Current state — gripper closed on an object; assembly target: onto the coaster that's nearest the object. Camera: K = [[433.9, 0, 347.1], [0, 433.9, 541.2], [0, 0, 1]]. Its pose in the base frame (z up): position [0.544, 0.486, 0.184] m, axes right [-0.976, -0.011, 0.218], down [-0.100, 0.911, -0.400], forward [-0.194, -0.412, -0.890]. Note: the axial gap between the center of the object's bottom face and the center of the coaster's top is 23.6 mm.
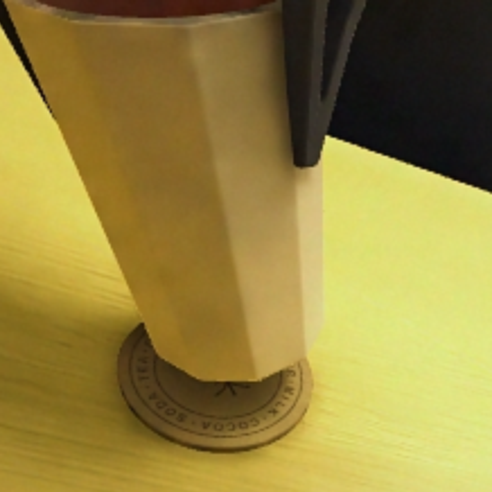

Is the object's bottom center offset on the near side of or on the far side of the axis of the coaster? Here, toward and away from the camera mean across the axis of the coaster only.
far side
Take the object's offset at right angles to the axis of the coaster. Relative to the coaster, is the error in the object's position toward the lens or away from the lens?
Away from the lens
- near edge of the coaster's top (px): (221, 447)
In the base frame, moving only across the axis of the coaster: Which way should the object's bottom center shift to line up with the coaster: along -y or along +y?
+y
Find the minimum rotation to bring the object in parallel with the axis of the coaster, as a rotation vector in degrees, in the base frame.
[-4, -11, 0]
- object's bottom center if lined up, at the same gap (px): (217, 331)
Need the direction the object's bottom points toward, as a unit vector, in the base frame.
[-0.19, 0.07, -0.98]
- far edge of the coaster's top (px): (218, 302)
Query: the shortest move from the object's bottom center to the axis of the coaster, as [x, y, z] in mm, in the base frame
[9.1, 6.0, 0.0]
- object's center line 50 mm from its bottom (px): (213, 204)
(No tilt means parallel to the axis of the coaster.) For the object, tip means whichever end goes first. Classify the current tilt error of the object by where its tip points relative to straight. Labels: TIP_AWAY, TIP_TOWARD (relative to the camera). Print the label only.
TIP_TOWARD
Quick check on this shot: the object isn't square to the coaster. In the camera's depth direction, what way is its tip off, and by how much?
Toward the camera, 6°
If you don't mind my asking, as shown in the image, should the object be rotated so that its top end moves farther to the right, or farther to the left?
Its top end should move 10° farther to the right.
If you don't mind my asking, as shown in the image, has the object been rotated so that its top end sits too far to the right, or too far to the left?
Its top end sits 10° too far to the left.
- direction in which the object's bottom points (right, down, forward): [-0.02, 0.48, 0.88]
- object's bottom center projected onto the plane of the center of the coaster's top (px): (239, 363)
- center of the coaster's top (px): (219, 369)
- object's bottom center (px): (239, 326)
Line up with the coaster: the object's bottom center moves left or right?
left
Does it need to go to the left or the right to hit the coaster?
left
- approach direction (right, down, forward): [-0.22, 0.40, 0.89]
